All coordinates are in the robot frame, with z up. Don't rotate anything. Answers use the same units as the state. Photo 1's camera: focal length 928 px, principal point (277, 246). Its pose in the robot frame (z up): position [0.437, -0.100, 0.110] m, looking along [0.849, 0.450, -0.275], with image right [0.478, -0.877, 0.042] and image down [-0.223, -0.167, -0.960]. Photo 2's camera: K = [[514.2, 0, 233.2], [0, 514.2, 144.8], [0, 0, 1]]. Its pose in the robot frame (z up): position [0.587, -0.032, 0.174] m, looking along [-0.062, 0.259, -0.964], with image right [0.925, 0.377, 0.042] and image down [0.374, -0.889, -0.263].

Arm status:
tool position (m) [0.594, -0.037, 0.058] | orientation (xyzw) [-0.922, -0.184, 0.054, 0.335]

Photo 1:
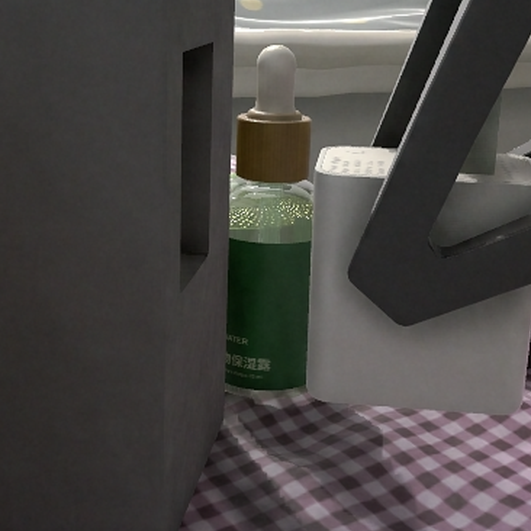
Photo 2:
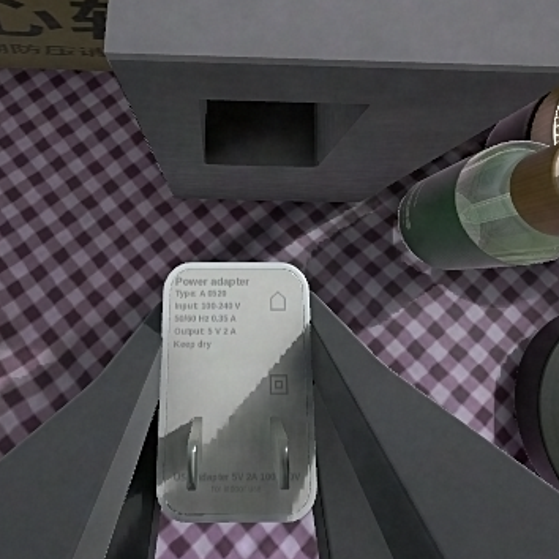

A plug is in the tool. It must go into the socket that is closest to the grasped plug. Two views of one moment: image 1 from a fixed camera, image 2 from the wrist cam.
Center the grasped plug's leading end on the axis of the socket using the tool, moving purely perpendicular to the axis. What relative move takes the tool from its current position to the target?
[0.006, 0.002, 0.018]
